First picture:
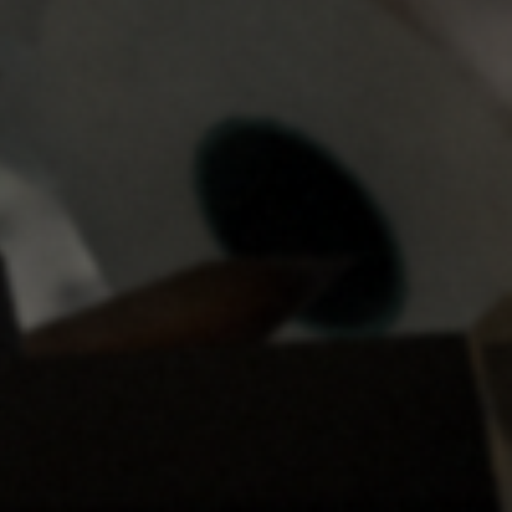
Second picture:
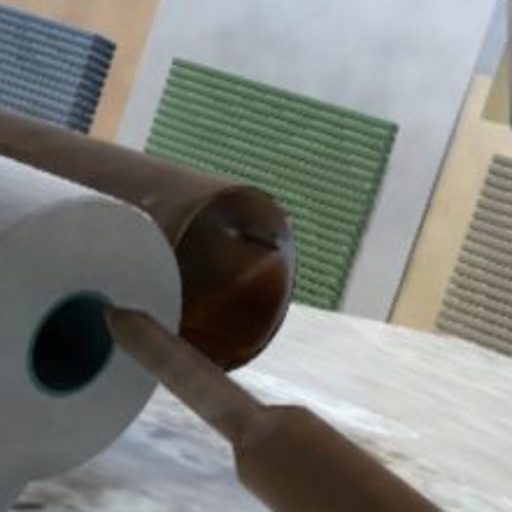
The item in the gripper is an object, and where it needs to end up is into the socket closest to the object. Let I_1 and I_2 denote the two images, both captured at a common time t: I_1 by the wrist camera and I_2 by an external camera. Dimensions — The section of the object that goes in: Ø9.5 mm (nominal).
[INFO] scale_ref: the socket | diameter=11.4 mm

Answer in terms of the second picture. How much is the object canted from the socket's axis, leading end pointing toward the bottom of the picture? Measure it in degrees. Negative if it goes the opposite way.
-11
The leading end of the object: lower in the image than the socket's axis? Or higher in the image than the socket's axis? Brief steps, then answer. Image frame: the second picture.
Leading end at (100,303), socket at (75,344)
Gap along the axis ≈ 1.3 mm
Pushed straight in, it lands at (91,299)
Its miss has a component of 47.2 px toward the top of the picture
Scale that way ≈ 8.95 px/mm
Offset = 47.2 / 8.95 = 5.3 mm
Answer: Higher
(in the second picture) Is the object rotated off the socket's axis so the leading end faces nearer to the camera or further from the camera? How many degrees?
Further, 9°
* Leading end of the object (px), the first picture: (361,256)
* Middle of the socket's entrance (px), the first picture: (297,229)
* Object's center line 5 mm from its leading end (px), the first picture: (264,294)
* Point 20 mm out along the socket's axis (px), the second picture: (213,406)
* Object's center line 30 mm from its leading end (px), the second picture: (265,438)
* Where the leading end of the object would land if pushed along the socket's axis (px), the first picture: (382,241)
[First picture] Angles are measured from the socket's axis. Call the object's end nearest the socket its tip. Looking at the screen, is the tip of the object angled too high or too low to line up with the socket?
Too low
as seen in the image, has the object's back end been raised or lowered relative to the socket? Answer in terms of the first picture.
it's been raised.
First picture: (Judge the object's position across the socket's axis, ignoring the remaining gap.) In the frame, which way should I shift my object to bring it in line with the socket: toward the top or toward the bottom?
top
